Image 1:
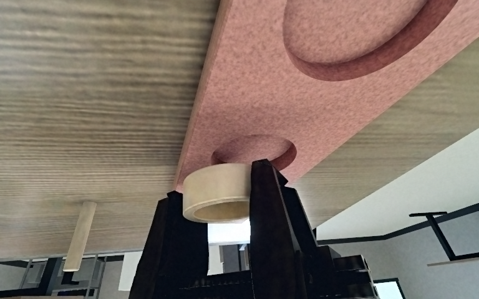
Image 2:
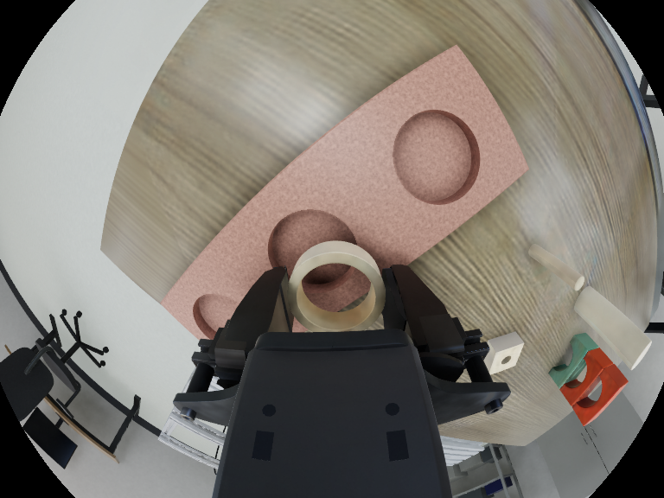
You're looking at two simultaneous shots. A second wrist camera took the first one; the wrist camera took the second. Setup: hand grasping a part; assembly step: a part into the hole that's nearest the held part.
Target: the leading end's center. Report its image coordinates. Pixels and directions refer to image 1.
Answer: [226, 181]
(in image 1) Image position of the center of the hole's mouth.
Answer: [253, 159]
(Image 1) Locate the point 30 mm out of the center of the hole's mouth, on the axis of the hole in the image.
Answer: [262, 217]
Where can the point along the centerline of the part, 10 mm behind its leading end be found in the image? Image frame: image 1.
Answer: [228, 201]
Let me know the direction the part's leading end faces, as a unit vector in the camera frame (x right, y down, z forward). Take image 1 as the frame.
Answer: [-0.11, -0.86, 0.50]
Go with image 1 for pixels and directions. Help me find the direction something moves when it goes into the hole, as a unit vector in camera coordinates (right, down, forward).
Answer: [-0.09, -0.84, 0.54]
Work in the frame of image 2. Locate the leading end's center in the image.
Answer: [336, 282]
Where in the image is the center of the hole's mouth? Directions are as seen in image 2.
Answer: [312, 254]
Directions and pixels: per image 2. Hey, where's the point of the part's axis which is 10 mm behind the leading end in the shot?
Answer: [336, 293]
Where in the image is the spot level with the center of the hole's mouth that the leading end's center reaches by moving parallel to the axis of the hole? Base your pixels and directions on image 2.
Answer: [336, 270]
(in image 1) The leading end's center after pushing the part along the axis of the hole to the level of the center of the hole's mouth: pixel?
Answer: [225, 160]
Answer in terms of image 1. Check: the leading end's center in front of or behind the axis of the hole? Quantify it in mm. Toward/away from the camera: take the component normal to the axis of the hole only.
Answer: 2.3 mm in front
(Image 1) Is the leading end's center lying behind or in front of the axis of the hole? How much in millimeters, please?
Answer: 2.3 mm in front
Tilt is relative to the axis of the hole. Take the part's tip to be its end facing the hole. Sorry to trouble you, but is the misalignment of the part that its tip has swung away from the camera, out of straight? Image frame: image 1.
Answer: No
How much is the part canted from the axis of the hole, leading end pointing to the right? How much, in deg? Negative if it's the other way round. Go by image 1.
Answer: -1.3
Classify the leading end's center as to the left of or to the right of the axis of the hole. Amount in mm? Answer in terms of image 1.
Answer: 14.7 mm left
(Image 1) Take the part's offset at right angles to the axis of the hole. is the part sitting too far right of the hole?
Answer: no
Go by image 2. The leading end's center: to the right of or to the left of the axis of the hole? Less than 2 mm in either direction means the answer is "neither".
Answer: right
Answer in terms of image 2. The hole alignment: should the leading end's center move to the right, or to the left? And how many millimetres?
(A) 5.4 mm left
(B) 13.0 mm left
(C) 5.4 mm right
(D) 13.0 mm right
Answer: B
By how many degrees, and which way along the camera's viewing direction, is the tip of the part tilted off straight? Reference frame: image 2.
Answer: 3.2° away from the camera
